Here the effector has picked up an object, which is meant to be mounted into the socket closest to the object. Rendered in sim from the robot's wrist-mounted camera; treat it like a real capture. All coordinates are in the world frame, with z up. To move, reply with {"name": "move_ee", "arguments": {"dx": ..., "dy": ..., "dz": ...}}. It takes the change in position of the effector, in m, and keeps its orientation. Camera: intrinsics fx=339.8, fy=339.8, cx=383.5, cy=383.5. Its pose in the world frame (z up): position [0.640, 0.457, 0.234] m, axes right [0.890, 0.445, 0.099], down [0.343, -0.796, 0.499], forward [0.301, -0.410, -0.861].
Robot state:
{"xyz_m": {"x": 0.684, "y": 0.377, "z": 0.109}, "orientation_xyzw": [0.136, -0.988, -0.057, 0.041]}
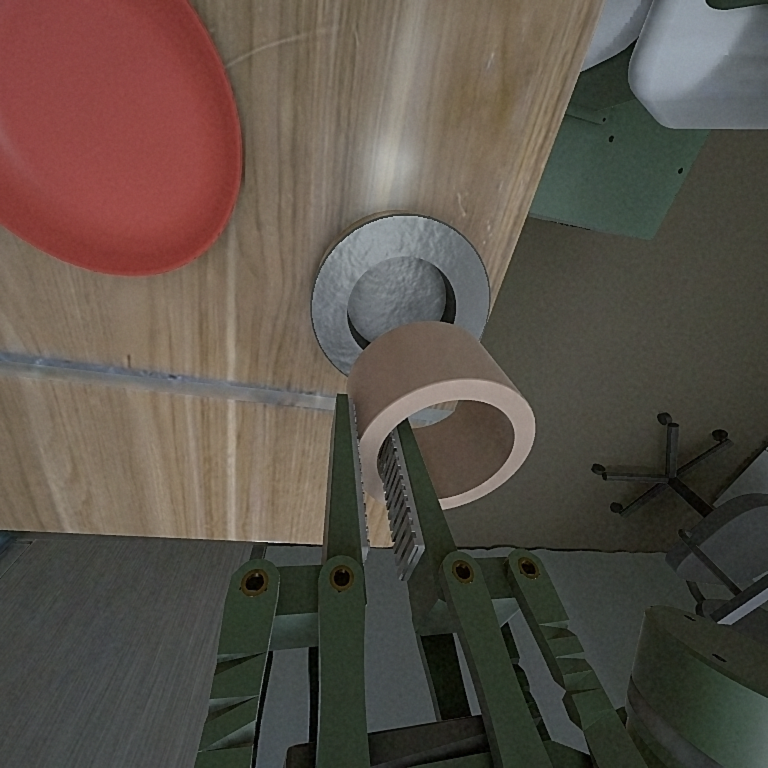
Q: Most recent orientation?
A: [0.136, -0.988, -0.057, 0.041]
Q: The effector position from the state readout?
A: {"x": 0.684, "y": 0.377, "z": 0.109}
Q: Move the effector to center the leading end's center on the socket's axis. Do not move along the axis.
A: {"name": "move_ee", "arguments": {"dx": -0.003, "dy": 0.012, "dz": 0.000}}
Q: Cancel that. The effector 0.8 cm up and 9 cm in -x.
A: {"name": "move_ee", "arguments": {"dx": -0.090, "dy": 0.000, "dz": 0.008}}
